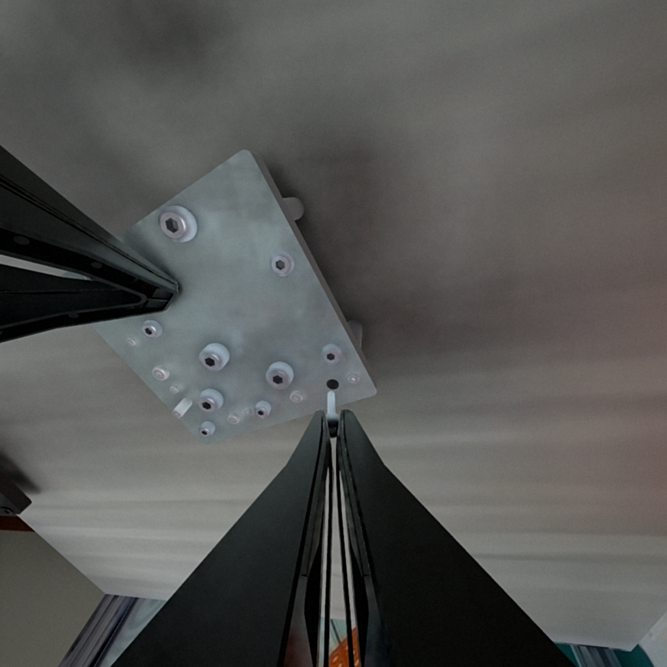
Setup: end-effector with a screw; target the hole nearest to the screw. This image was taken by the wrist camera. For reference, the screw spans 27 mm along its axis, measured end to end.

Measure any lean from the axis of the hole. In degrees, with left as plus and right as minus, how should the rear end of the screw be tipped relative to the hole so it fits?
+5.6°

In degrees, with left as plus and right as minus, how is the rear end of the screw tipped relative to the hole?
-5.6°

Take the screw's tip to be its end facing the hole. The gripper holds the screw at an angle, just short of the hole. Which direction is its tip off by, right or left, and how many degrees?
Left, 5.6 degrees

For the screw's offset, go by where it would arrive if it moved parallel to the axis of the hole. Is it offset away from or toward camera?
Toward

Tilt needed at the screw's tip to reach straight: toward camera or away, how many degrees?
Toward, 14.4°
